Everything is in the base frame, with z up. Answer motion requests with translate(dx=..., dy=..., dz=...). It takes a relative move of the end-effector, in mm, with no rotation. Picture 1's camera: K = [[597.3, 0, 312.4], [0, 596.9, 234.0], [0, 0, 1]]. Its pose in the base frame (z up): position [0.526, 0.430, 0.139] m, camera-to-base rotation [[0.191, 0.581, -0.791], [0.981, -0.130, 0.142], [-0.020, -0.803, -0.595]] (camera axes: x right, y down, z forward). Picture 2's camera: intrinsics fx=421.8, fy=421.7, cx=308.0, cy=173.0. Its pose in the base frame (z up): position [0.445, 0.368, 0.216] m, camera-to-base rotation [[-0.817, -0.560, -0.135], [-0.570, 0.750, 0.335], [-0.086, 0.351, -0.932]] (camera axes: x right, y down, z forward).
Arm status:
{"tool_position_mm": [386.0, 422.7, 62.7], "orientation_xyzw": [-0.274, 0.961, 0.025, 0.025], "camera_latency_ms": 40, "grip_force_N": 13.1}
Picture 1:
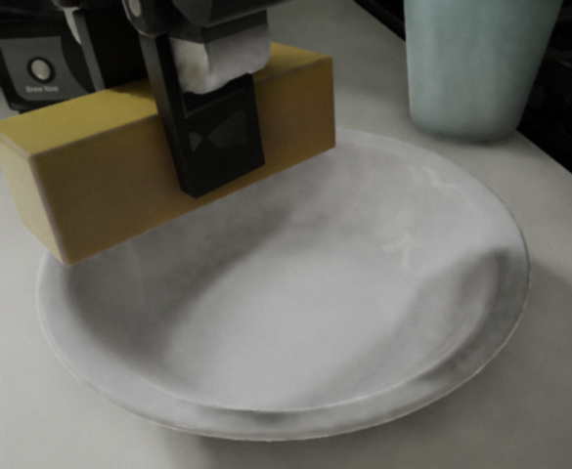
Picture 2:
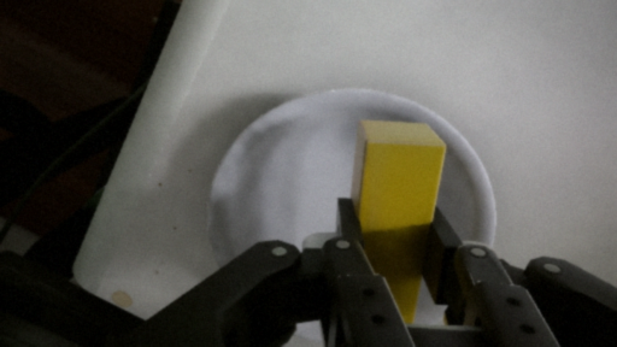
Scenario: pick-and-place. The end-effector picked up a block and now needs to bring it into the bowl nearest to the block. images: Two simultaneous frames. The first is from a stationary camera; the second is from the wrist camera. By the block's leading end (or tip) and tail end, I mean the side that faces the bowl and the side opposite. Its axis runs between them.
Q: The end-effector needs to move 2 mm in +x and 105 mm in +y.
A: translate(dx=2.0, dy=105.0, dz=0.0)
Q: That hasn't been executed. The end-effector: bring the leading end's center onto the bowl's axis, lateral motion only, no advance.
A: translate(dx=-0.5, dy=23.3, dz=0.0)
